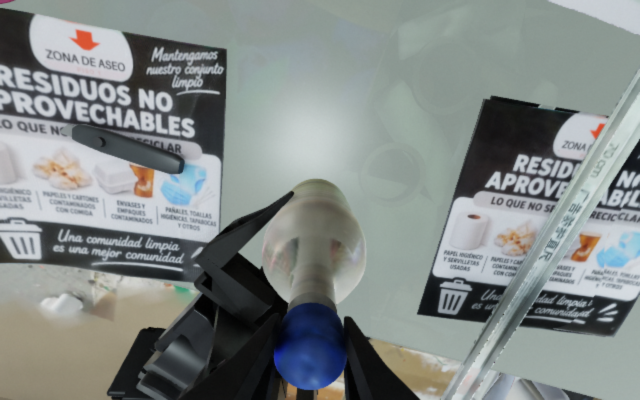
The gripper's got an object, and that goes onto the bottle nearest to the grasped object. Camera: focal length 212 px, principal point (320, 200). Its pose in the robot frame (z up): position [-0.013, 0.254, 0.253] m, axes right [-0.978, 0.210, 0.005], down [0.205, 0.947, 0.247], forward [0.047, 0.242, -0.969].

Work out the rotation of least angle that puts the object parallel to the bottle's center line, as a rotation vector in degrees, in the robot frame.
[-6, 1, 0]

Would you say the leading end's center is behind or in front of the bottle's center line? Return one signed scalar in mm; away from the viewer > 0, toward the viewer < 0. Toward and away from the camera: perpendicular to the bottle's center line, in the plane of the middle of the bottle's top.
2.2

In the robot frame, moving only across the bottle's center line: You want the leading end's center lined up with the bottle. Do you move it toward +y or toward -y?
-y

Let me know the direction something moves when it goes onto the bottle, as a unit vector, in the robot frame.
[0.00, 0.00, -1.00]

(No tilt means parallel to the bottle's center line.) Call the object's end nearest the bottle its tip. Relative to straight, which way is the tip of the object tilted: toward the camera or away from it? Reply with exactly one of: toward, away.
away

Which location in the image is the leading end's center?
(311, 331)

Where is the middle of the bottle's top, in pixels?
(312, 313)

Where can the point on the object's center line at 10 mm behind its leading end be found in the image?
(310, 350)

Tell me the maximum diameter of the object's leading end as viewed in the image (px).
63

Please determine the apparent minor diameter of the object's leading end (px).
56

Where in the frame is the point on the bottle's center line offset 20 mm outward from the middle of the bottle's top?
(310, 353)

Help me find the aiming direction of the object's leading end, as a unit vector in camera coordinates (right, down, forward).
[0.01, -0.15, 0.99]

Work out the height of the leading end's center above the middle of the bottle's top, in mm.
7.9

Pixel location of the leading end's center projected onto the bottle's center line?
(311, 327)

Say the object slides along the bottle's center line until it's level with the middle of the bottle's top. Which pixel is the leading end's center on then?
(312, 317)

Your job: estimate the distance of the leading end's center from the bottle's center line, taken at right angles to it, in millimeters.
2.2
